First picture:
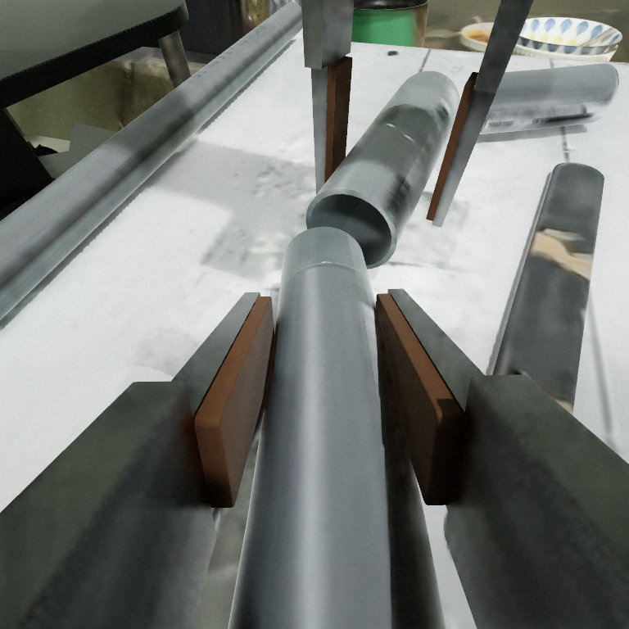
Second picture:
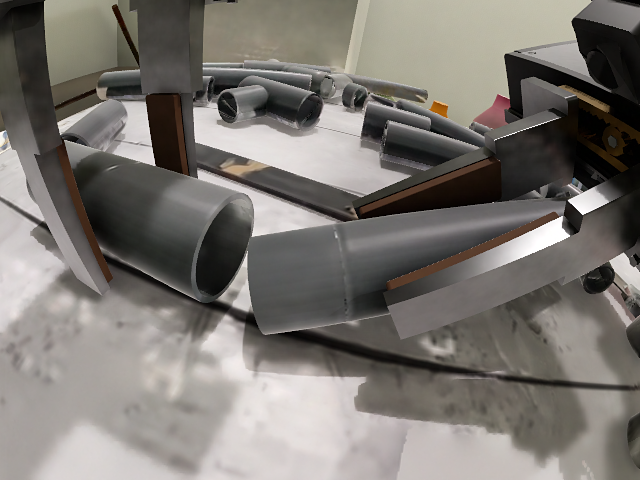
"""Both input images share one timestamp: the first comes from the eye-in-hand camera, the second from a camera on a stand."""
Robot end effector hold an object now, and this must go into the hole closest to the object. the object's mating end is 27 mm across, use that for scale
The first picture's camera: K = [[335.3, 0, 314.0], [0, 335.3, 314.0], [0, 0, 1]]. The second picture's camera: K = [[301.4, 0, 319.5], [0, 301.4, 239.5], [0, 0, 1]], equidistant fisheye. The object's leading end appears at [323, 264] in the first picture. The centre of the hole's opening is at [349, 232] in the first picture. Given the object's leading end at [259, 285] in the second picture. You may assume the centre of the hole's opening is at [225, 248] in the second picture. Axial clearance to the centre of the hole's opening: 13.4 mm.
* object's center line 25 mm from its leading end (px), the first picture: [324, 311]
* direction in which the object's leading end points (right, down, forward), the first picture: [0.01, -0.63, 0.77]
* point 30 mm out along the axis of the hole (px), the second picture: [323, 288]
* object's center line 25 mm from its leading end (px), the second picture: [351, 273]
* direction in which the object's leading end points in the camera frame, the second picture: [-0.99, 0.13, -0.02]
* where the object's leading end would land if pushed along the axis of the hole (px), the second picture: [218, 267]
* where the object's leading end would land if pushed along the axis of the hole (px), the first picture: [339, 239]
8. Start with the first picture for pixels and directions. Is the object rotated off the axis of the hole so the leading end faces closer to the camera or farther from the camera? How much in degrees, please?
24 deg farther
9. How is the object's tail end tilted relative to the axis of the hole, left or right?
right
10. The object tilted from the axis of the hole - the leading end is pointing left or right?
left
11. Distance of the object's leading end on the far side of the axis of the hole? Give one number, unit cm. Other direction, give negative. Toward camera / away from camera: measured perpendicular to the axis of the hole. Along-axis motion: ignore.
0.54
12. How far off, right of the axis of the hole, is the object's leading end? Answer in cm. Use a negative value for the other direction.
-0.19
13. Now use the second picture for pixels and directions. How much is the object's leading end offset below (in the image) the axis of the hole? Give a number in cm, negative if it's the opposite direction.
0.56
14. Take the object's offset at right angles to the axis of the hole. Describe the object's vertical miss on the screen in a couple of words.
Too far down
